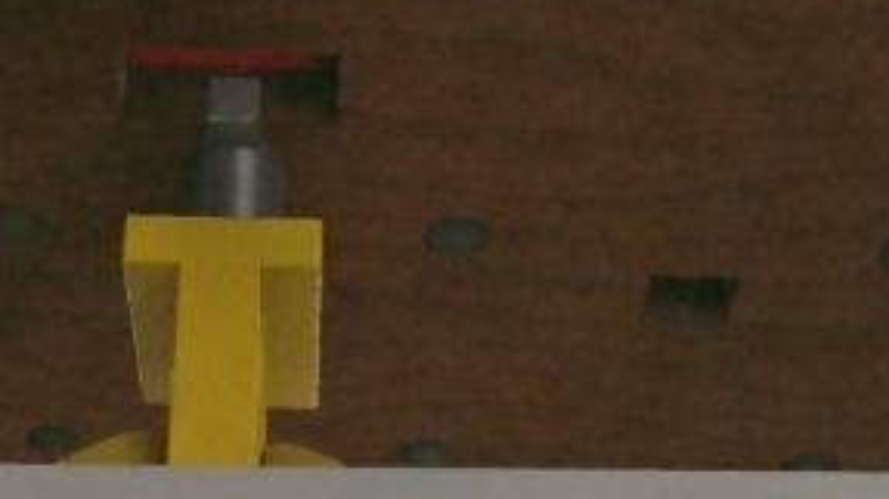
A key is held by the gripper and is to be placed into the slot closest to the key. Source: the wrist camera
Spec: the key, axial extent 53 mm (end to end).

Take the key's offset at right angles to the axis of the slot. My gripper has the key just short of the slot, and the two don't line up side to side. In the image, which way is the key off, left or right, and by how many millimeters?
Right, 0.8 mm
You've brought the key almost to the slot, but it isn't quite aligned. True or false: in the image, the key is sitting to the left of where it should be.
False
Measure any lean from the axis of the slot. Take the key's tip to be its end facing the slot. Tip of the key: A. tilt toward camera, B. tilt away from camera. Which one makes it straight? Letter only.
B
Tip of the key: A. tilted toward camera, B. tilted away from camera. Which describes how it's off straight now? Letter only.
A
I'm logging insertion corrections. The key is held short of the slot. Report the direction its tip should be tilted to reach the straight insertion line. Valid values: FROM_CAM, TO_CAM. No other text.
FROM_CAM
